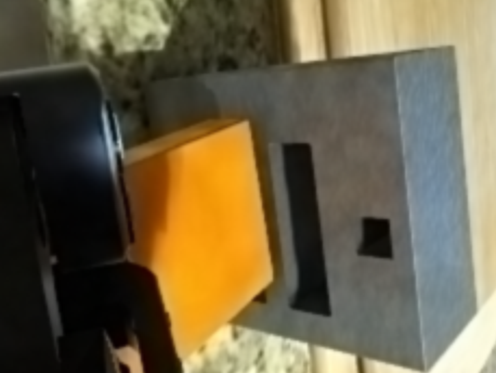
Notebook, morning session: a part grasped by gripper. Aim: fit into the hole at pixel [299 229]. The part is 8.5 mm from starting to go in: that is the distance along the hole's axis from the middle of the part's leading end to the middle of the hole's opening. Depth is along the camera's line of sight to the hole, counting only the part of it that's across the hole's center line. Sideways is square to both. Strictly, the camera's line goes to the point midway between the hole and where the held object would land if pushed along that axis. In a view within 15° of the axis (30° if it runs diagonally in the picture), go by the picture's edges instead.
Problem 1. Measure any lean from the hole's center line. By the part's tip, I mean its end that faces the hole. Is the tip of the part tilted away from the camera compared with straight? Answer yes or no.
yes
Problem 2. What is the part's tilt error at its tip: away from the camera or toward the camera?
The tip is off by 5° away from the camera.
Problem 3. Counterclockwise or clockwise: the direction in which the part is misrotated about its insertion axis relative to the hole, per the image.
clockwise
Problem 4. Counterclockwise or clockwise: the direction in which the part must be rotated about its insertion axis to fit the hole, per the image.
counterclockwise
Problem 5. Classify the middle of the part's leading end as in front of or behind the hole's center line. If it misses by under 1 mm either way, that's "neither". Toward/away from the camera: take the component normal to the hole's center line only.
behind
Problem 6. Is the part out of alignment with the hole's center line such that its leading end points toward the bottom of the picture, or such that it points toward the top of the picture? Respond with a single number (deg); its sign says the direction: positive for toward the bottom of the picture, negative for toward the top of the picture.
-7
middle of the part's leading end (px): (242, 200)
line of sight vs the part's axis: 40 degrees
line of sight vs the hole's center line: 41 degrees
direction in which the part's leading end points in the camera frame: [0.49, -0.25, 0.83]
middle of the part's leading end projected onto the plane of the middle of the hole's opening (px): (256, 194)
